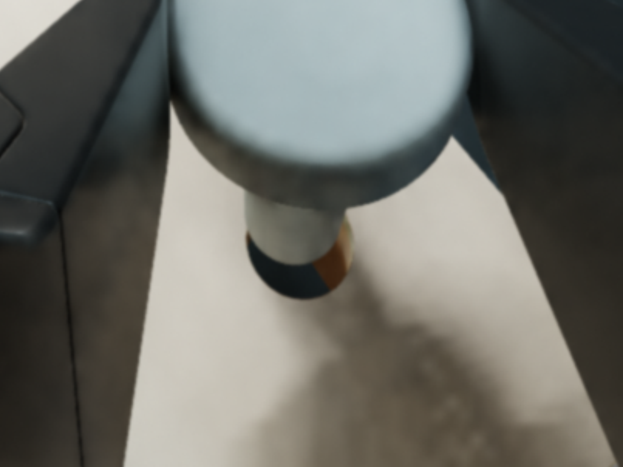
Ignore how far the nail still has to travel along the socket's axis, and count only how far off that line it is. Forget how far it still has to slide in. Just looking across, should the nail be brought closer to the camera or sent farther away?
closer
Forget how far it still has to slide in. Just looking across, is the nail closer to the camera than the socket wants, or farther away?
farther away
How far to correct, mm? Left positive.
-1.6 mm
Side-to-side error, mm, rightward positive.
-1.6 mm
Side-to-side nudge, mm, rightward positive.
1.6 mm
